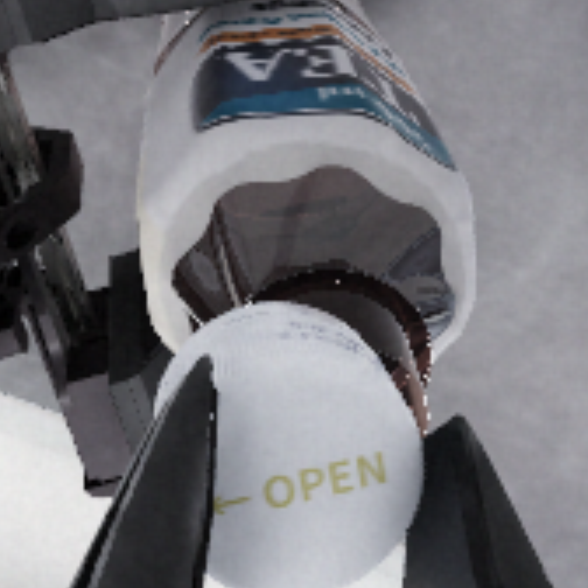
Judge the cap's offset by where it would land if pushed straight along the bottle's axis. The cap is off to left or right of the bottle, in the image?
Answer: Left
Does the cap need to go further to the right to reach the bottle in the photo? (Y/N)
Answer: Y
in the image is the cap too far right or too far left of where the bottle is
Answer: too far left
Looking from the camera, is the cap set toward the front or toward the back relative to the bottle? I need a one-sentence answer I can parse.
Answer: It is set toward the front.
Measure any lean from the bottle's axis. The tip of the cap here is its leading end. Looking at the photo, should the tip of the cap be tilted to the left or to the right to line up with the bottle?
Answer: To the right.
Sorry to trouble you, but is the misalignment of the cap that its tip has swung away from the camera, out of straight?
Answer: Yes
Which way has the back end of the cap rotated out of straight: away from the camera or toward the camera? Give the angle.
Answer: Toward the camera, 9°
